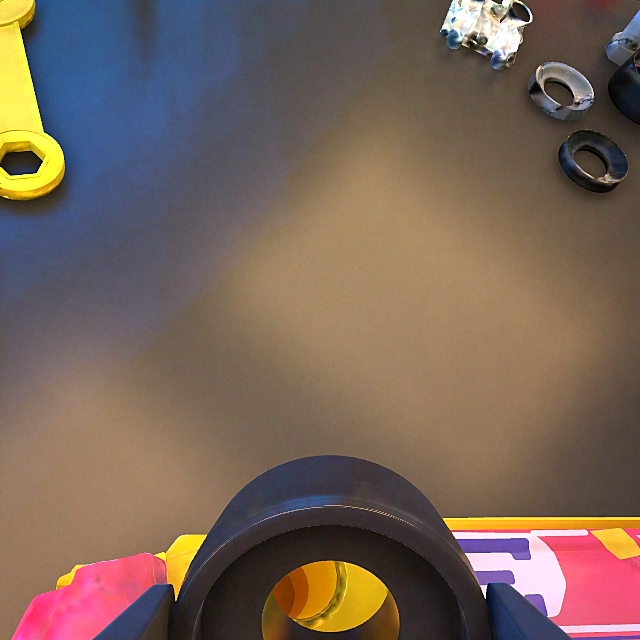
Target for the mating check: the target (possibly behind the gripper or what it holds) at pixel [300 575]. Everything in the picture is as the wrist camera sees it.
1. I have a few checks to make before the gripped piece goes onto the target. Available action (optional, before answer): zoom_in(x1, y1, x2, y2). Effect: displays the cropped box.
zoom_in(160, 270, 530, 640)
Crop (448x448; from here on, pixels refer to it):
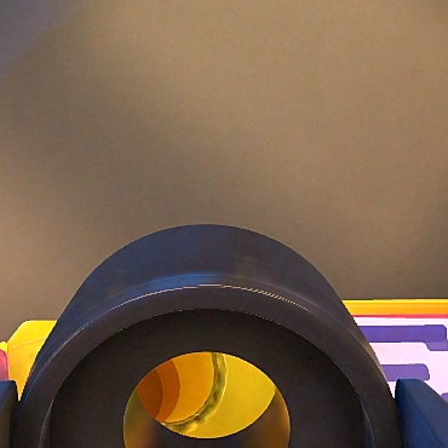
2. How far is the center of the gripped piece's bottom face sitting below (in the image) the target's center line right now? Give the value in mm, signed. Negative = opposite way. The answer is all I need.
2.1
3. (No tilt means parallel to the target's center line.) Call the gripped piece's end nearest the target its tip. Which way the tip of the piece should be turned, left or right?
It should be turned to the left.
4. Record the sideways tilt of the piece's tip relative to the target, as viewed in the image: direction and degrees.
Right, 12°
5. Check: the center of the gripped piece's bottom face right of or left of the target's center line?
Right
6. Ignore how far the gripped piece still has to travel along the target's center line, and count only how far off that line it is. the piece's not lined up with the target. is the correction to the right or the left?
to the left
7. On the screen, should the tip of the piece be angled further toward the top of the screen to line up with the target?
No
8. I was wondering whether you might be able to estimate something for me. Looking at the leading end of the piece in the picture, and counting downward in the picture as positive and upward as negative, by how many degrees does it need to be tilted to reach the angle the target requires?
+36°
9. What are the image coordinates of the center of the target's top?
(170, 370)
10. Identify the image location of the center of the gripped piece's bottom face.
(205, 368)
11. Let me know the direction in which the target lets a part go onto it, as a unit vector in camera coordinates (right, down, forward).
[-0.25, 0.45, 0.86]
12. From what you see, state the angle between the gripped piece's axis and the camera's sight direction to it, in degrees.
29
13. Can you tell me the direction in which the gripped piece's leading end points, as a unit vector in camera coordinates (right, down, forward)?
[0.01, -0.14, 0.99]
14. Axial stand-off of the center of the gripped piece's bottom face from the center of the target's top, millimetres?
Unclear from nearly end-on: roughly 18 to 34 mm. A side view would settle it.
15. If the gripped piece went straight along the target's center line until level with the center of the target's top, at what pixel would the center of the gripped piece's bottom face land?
(174, 383)
